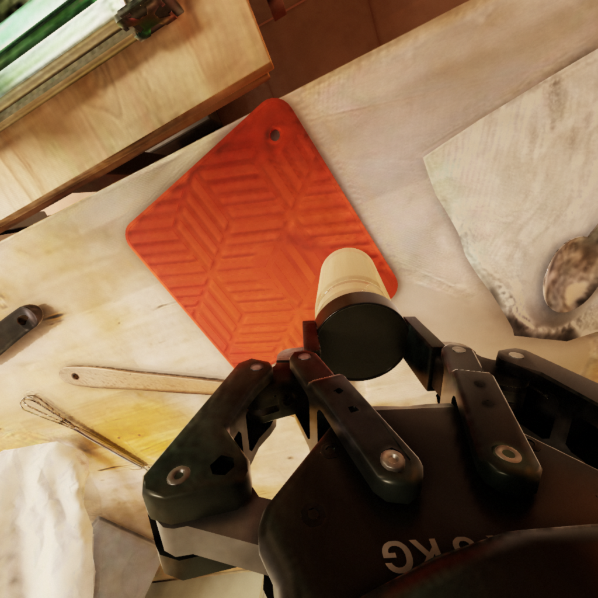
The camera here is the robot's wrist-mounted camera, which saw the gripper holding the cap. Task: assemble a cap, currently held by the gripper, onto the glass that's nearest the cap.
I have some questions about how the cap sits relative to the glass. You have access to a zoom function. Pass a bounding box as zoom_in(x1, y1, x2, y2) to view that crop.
zoom_in(270, 230, 420, 380)
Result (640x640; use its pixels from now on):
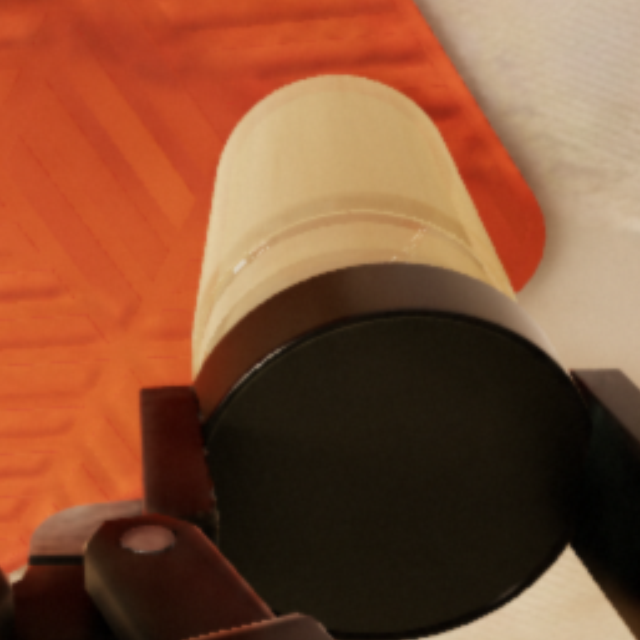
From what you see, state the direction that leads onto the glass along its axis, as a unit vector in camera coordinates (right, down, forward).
[0.11, -0.36, 0.93]
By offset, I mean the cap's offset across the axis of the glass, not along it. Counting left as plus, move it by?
1 mm
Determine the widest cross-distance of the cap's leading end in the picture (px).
390 px
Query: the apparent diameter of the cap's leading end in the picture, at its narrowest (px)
317 px
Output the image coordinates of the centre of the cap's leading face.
[372, 434]
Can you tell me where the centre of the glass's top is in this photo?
[362, 406]
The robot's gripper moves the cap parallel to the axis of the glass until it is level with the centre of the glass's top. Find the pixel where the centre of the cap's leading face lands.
[369, 407]
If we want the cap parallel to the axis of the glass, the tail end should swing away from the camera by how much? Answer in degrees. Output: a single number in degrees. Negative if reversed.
-7.5
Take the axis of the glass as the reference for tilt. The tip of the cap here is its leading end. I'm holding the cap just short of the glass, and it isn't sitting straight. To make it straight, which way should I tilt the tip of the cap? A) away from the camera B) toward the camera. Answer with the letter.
A
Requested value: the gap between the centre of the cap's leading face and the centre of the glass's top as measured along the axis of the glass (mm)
8 mm
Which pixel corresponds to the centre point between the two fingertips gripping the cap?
[370, 441]
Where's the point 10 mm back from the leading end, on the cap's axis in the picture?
[388, 480]
